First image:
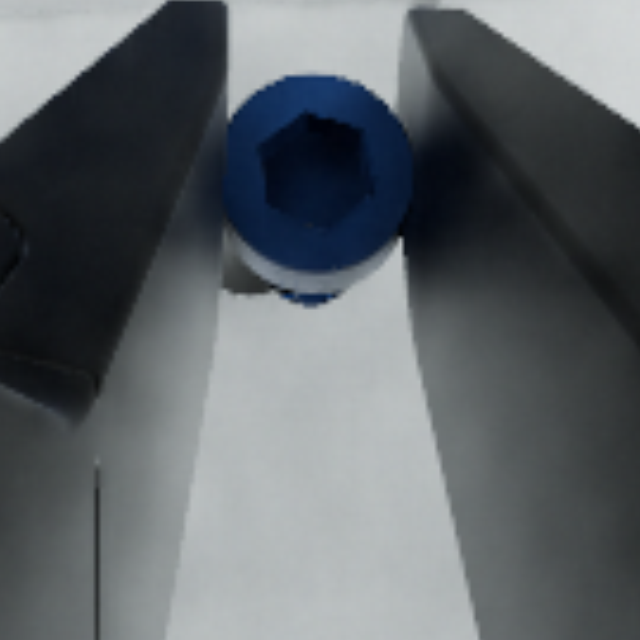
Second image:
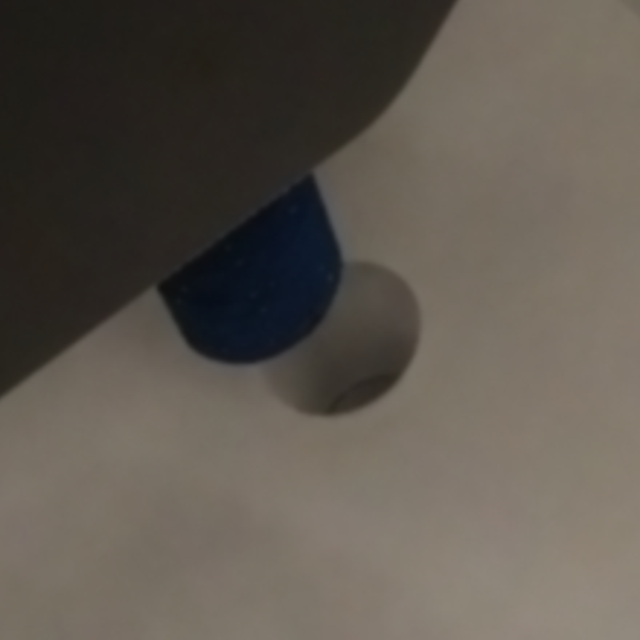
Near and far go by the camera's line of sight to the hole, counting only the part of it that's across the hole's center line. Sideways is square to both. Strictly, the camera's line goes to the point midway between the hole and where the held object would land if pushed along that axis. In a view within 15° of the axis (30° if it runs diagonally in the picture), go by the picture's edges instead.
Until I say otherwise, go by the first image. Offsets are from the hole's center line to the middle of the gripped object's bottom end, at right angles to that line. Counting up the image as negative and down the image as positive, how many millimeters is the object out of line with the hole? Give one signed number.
+3.2 mm

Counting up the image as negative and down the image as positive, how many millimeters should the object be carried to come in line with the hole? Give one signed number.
-3.2 mm

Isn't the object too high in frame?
No

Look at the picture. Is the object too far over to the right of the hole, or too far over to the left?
right

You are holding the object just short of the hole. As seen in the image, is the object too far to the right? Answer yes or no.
Yes

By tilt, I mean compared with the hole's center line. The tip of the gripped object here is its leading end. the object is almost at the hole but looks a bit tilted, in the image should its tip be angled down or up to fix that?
its tip should be angled up.

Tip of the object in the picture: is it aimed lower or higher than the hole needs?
lower
